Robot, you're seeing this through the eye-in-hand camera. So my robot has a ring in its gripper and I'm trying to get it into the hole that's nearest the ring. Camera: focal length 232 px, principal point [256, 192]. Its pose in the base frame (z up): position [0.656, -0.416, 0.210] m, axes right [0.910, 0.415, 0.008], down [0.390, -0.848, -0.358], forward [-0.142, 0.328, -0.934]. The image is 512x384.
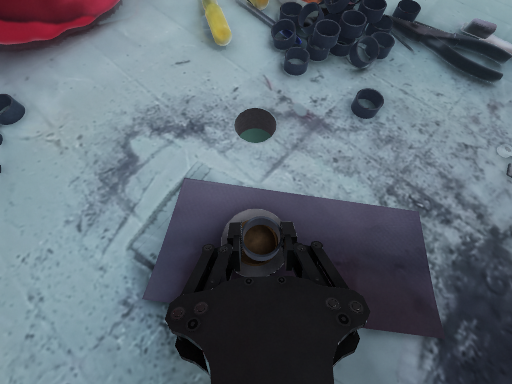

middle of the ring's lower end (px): [260, 241]
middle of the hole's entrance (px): [255, 241]
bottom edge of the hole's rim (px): [255, 263]
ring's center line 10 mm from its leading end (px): [261, 237]
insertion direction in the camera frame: [-0.01, 0.36, 0.93]
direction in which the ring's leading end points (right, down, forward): [-0.01, 0.46, 0.89]

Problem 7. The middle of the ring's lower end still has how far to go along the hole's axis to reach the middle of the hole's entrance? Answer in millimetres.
Unclear when looking along the axis: probably 0 to 14 mm. A look from the side would settle it.
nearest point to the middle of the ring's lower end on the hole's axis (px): [255, 240]

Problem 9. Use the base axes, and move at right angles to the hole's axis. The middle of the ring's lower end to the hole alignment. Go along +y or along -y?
-y

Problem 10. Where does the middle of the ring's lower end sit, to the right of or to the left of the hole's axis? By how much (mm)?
right, 4.1 mm

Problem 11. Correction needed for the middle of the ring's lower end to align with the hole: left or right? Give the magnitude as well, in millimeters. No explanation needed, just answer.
left, 4.1 mm

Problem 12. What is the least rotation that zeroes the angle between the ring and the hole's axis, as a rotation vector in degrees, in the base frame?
[6, 3, 0]

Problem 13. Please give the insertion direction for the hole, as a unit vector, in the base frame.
[0.00, 0.00, -1.00]

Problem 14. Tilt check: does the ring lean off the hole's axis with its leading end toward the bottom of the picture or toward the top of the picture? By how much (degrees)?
down, 6°

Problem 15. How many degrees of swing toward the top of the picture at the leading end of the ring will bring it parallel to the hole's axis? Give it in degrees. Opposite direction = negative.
6

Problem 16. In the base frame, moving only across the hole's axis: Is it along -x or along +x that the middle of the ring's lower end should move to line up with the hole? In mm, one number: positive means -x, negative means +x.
3.9
